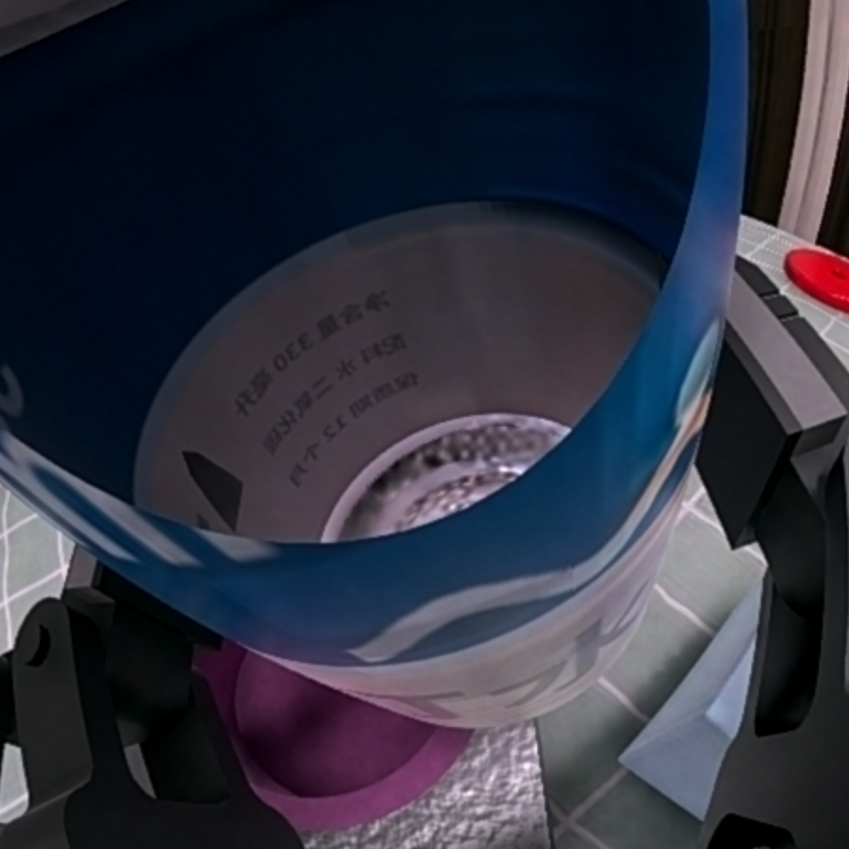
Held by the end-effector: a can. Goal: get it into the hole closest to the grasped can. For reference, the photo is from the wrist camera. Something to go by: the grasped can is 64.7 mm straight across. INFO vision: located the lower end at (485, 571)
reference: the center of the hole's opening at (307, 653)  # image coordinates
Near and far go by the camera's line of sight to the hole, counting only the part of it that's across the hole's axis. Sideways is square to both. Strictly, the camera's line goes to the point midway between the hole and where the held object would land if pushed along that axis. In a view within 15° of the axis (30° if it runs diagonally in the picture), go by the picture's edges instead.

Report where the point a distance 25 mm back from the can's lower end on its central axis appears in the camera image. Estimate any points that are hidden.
(458, 512)
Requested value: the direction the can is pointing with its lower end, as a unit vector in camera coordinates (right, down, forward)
[0.22, 0.65, 0.73]
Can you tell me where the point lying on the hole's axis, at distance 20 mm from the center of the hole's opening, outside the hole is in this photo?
(276, 617)
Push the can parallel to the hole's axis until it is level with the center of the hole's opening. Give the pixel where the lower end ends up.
(486, 606)
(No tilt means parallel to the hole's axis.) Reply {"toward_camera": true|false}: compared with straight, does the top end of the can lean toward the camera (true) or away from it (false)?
{"toward_camera": true}
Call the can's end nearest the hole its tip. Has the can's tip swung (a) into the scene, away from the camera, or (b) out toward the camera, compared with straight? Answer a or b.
a
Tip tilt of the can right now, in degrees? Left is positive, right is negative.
-11°
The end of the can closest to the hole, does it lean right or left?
It leans right.
